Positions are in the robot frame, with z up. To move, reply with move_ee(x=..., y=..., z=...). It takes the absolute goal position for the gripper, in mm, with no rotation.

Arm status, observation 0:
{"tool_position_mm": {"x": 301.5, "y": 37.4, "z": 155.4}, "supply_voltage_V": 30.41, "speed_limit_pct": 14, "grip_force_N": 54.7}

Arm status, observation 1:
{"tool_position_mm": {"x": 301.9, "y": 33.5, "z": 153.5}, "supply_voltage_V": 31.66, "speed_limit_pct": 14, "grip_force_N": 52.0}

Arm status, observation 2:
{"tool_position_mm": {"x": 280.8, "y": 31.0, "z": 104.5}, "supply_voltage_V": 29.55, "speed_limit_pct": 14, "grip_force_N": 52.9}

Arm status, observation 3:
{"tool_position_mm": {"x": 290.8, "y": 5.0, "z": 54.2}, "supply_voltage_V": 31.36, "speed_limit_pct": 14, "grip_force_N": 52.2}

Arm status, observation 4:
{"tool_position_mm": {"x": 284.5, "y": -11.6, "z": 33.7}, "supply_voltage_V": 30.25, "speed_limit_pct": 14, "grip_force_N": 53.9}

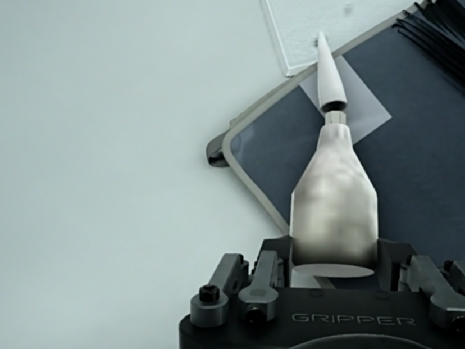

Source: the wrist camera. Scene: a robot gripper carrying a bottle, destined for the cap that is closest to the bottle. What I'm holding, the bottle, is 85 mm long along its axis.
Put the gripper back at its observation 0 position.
move_ee(x=301.5, y=37.4, z=155.4)
